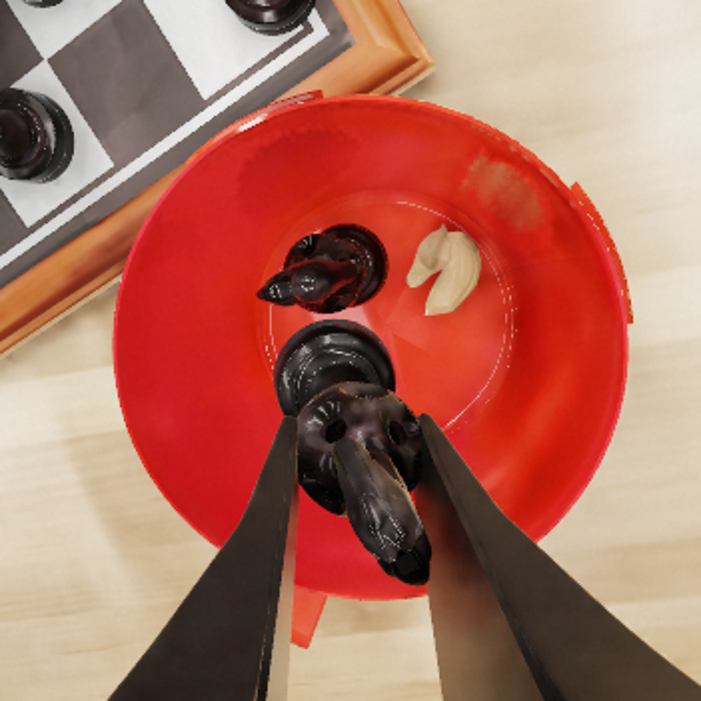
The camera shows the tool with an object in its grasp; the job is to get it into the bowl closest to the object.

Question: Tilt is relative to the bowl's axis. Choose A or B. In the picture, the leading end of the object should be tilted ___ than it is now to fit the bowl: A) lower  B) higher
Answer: A
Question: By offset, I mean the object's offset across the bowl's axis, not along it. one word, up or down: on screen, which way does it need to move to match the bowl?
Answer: up
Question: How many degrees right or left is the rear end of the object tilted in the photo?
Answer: 14° right.
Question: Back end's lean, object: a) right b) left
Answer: a
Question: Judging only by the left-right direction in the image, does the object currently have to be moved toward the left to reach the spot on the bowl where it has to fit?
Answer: No
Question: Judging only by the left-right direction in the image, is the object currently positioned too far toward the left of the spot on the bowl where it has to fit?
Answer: Yes
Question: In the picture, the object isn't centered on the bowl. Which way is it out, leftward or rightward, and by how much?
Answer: Leftward, 6.4 mm
